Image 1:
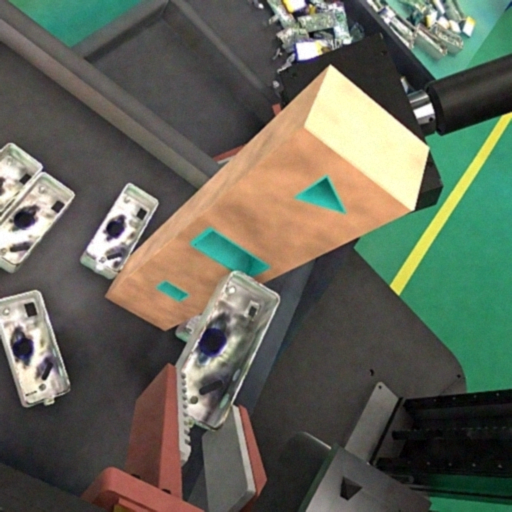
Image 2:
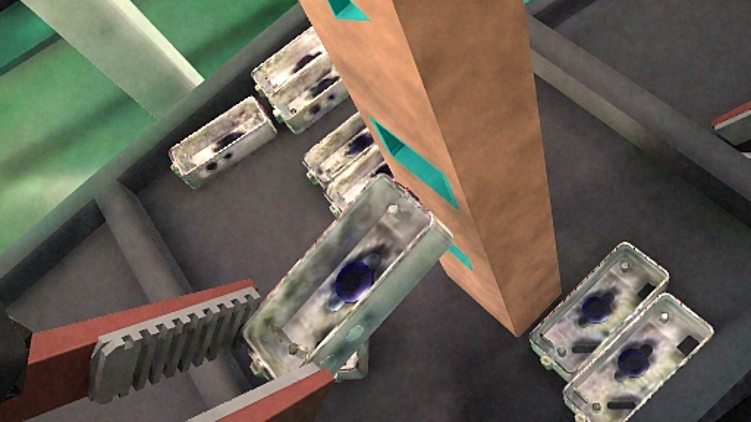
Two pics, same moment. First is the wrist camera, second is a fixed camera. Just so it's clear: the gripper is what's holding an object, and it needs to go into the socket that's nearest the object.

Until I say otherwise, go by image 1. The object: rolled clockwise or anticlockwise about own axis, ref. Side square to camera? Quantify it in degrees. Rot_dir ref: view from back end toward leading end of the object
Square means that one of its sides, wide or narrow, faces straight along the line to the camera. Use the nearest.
Clockwise, 14 degrees
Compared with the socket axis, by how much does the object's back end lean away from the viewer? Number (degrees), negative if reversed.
8
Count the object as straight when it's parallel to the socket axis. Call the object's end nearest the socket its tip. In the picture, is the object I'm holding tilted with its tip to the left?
No
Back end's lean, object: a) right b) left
b
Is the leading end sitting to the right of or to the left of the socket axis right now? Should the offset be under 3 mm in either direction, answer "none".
Right
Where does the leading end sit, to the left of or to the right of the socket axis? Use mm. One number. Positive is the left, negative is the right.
-13.3
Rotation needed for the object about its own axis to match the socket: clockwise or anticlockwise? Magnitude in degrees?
Clockwise, 6 degrees
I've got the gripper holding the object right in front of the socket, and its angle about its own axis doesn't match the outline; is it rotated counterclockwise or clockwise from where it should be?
It's rotated 6° counterclockwise from where it should be.
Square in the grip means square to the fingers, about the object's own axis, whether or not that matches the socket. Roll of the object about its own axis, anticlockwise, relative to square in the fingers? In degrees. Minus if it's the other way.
9
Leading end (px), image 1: (253, 282)
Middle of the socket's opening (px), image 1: (229, 255)
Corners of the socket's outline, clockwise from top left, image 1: (193, 245), (212, 230), (266, 265), (244, 277)
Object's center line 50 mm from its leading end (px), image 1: (195, 399)
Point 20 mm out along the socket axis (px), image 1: (210, 296)
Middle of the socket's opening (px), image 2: (414, 163)
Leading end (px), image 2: (421, 200)
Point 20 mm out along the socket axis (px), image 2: (361, 214)
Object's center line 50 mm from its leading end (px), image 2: (290, 346)
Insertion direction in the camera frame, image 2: [0.71, -0.69, 0.12]
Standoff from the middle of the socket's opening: 7.5 mm
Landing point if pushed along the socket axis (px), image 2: (442, 180)
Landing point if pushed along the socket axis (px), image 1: (259, 267)
